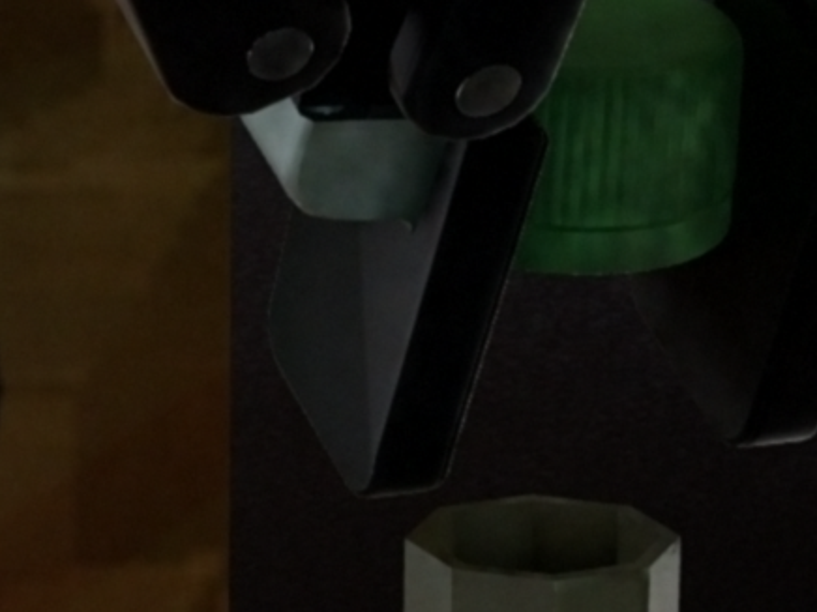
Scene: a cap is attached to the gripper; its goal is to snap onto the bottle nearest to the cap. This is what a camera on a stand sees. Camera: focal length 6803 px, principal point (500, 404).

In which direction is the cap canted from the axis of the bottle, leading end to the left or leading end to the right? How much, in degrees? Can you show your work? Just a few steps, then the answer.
Leading end at (558, 213)
10 mm back along its center line: (567, 89)
If it were straight, that would be at (561, 85)
The difference has a component of 6.1 px to the right
At about 13.21 px/mm, that's 6.1 / 13.21 = 0.5 mm
Its top leans asin(0.5 / 10) = 3° that way, so its leading end points to the left
Answer: left, 3°
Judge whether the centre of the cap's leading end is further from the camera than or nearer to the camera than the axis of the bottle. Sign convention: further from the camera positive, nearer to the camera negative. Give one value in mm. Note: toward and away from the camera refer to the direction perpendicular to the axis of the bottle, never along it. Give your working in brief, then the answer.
Leading end at (558, 213), bottle at (542, 536)
Gap along the axis ≈ 25.8 mm
Pushed straight on, it lands at (552, 534)
Its miss has a component of 2.5 px further from the camera
Scale that way ≈ 4.04 px/mm
Offset = 2.5 / 4.04 = 0.6 mm
Answer: +0.6
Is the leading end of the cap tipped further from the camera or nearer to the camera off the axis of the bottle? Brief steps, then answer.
Leading end at (558, 213)
10 mm back along its center line: (567, 89)
If it were straight, that would be at (561, 85)
The difference has a component of 2.9 px nearer to the camera
At about 3.29 px/mm, that's 2.9 / 3.29 = 0.9 mm
Its top leans asin(0.9 / 10) = 5° that way, so its leading end points further from the camera
Answer: further
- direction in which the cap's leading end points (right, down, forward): [-0.06, 0.92, 0.38]
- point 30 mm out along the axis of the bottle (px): (550, 161)
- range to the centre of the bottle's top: 52.5 cm
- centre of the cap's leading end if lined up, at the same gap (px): (549, 215)
